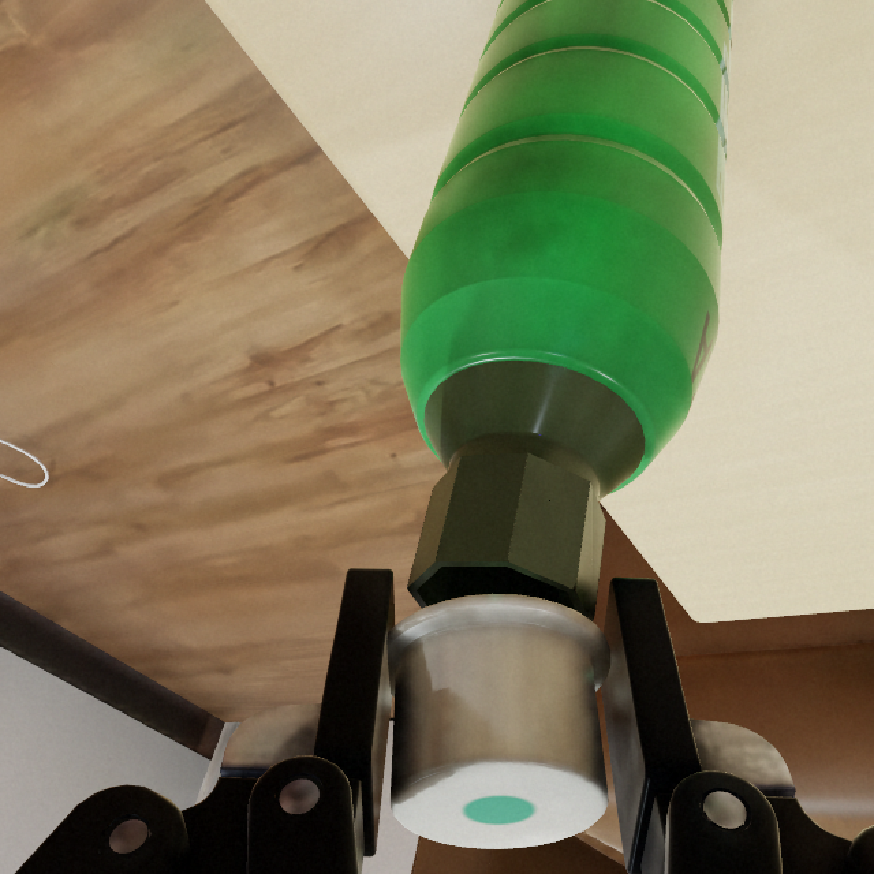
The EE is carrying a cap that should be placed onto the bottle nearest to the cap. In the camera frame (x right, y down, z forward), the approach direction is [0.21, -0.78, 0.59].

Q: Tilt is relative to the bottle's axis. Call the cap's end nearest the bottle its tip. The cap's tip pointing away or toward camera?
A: away

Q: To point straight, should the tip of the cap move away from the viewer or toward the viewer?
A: toward

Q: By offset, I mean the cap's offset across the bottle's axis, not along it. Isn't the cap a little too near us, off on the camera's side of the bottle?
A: No

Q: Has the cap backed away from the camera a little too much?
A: Yes
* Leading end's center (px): [493, 658]
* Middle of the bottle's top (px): [498, 607]
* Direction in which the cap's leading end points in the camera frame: [0.00, -0.72, 0.70]
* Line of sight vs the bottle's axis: 63°
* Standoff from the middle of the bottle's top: 7 mm
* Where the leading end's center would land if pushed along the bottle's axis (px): [500, 619]
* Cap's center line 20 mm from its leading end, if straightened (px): [468, 788]
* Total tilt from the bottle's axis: 14°
